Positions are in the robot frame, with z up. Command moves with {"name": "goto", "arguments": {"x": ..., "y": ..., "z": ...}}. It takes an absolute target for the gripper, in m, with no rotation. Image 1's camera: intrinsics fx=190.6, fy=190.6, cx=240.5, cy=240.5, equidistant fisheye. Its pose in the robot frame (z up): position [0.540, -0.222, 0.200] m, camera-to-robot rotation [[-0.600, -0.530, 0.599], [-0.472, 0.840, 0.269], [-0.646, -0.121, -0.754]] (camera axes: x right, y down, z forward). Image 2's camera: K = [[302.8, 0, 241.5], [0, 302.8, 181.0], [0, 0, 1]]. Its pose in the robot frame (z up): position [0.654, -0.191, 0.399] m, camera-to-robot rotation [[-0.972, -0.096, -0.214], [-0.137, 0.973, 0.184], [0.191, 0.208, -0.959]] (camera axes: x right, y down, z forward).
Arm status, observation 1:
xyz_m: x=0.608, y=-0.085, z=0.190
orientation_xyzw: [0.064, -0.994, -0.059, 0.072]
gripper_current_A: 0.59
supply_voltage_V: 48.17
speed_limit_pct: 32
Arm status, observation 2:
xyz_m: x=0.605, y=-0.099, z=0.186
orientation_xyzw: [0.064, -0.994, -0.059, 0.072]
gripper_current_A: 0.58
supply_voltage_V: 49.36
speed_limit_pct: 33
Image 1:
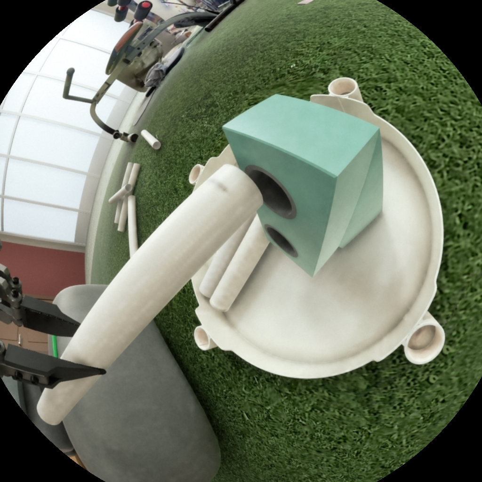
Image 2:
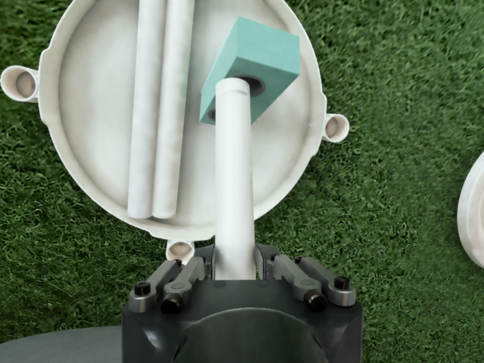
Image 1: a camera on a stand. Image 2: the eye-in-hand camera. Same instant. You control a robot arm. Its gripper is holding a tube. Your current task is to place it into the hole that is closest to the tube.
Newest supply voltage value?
49.36 V

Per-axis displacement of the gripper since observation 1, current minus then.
x=-0.003, y=-0.014, z=-0.004

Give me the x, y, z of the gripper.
x=0.605, y=-0.099, z=0.186
